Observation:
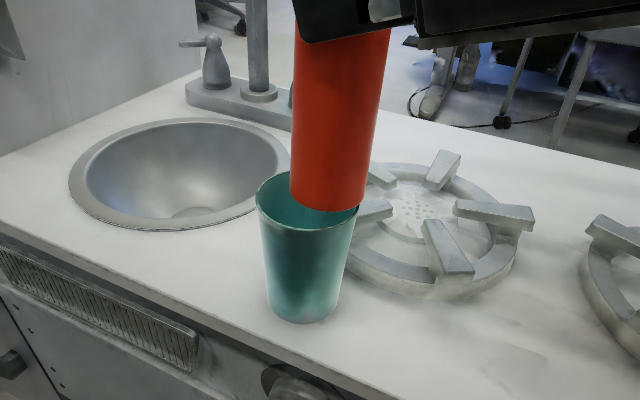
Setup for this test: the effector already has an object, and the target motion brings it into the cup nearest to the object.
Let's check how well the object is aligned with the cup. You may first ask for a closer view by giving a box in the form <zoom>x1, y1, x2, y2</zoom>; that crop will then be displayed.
<zoom>150, 0, 420, 270</zoom>
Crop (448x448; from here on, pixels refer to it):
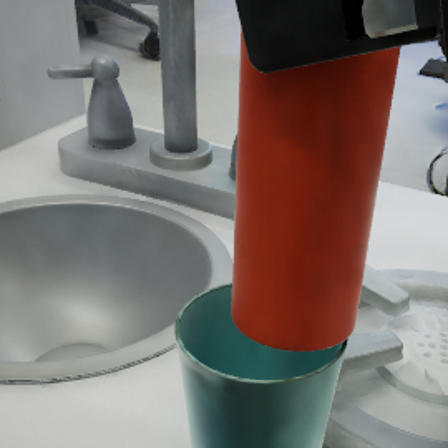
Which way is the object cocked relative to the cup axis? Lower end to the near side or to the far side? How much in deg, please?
Near side, 4°
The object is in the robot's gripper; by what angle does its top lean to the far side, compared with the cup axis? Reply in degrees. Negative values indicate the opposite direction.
4
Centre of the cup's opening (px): (262, 326)
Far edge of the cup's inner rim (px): (266, 282)
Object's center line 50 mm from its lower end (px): (311, 136)
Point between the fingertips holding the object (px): (281, 7)
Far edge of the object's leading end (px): (294, 288)
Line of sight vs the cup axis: 54°
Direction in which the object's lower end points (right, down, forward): [-0.07, 0.84, 0.53]
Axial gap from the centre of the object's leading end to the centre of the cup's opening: 2.0 mm
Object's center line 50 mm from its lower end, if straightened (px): (309, 140)
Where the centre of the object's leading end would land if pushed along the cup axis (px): (292, 324)
